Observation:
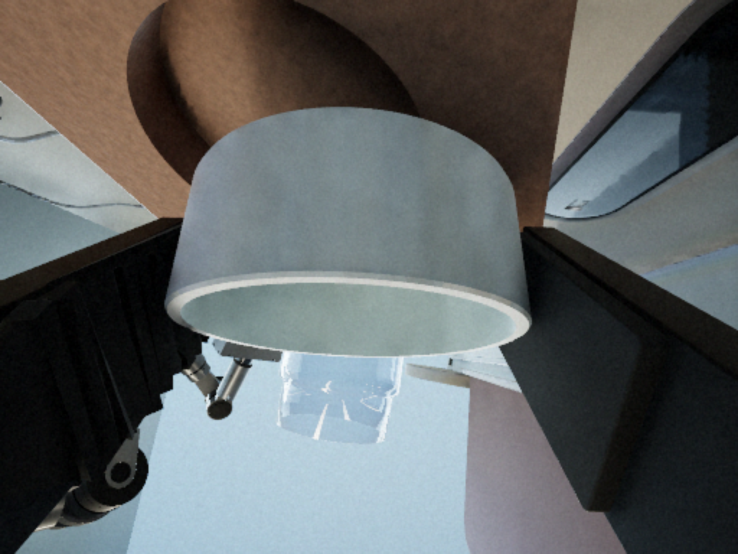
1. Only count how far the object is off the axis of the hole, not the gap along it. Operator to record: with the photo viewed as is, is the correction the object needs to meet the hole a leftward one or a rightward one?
Leftward
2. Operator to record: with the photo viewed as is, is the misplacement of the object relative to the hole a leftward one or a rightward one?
Rightward
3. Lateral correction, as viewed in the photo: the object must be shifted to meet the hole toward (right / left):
Left
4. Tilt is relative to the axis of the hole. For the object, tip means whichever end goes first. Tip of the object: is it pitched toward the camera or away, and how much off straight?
Toward, 6°
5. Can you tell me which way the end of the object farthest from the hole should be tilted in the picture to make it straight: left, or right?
Left
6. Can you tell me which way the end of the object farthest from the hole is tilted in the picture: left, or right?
Right
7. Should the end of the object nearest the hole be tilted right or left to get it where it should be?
right
